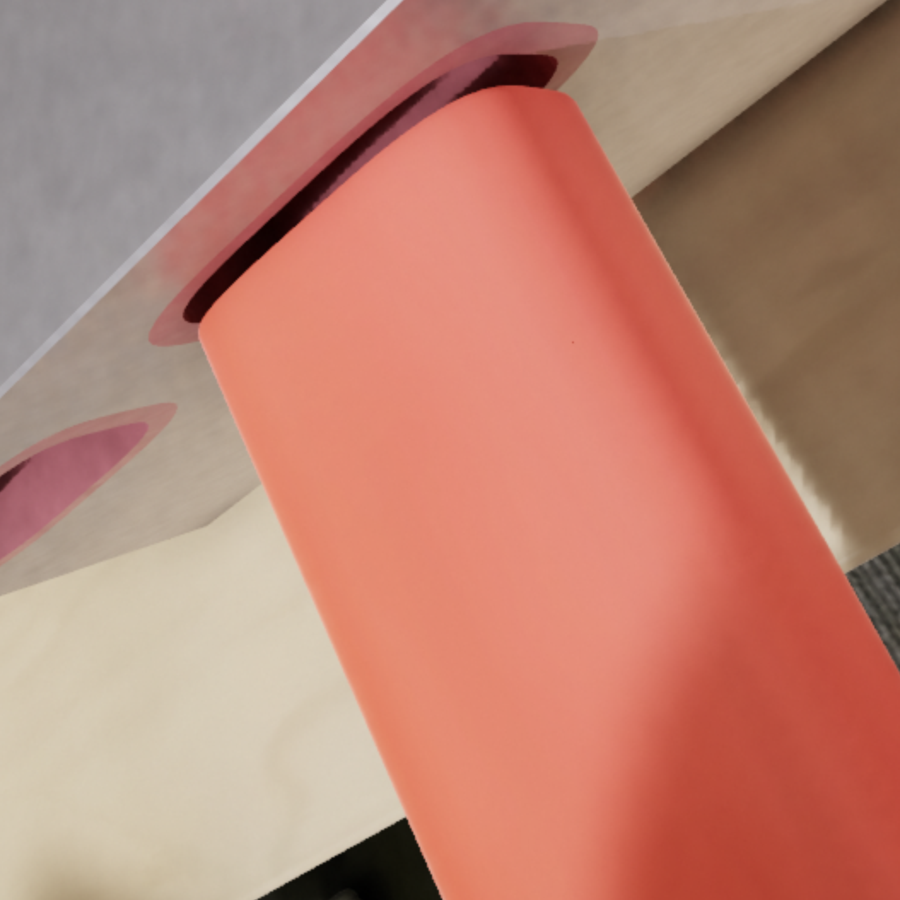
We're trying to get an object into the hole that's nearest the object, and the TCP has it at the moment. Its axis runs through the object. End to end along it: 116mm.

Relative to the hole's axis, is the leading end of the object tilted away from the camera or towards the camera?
Away
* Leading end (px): (377,222)
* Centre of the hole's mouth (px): (363,197)
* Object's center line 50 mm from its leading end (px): (650,778)
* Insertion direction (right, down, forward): [-0.48, -0.84, 0.25]
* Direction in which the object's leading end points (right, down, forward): [-0.42, -0.84, 0.33]
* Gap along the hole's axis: 3 mm
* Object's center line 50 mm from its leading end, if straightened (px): (681,757)
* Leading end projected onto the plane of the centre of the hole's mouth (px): (363,198)
